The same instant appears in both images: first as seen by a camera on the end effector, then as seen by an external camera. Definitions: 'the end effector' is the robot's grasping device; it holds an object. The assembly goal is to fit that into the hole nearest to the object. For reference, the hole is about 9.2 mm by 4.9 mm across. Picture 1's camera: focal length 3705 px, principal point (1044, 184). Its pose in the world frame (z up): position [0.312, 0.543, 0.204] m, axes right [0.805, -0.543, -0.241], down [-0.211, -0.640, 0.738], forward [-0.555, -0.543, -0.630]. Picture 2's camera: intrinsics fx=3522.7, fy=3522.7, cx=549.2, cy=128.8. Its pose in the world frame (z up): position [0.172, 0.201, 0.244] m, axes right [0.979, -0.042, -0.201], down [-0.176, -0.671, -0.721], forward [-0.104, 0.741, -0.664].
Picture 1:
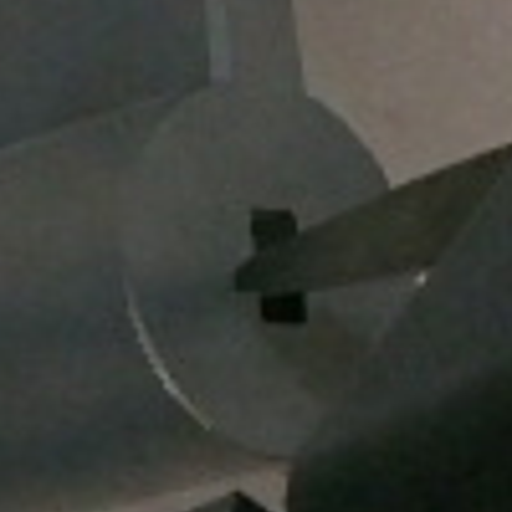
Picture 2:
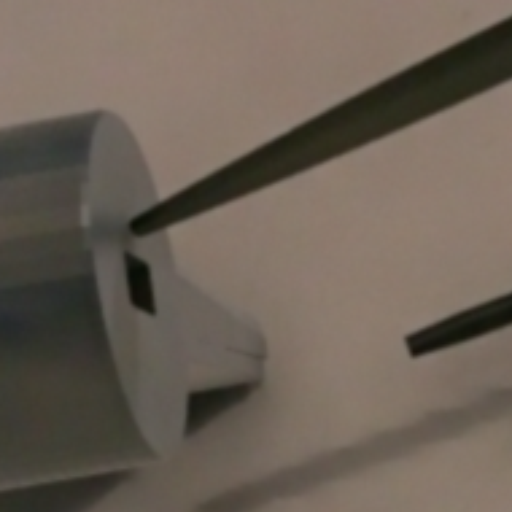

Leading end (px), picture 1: (239, 280)
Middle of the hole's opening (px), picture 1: (278, 266)
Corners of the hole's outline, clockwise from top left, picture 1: (248, 206), (295, 209), (307, 326), (260, 324)
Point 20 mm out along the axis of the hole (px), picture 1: (464, 212)
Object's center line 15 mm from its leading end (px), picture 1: (336, 251)
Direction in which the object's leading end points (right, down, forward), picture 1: [-0.64, 0.16, 0.75]
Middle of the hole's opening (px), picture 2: (139, 284)
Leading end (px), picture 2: (132, 230)
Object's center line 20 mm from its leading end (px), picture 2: (341, 129)
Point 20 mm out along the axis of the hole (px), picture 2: (368, 243)
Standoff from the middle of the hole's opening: 0.3 mm
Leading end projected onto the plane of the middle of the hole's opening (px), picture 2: (129, 230)
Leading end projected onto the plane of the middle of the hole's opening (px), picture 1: (236, 281)
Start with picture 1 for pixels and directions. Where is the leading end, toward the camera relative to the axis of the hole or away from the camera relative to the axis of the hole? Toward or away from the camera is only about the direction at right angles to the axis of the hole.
Toward
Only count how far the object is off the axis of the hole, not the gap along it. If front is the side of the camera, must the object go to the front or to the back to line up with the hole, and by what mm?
To the back, 4.7 mm.
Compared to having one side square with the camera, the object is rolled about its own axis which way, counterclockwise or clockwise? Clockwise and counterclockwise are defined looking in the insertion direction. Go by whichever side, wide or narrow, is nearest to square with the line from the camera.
Clockwise
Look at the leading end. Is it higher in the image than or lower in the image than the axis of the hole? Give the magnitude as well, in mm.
0.2 mm lower
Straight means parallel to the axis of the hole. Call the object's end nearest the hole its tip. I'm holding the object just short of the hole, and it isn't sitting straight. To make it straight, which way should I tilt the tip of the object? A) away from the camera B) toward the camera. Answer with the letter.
B
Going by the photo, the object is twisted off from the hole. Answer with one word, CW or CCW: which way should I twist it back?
CCW
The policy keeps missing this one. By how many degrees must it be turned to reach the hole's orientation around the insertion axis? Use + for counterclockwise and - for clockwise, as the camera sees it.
13.1°
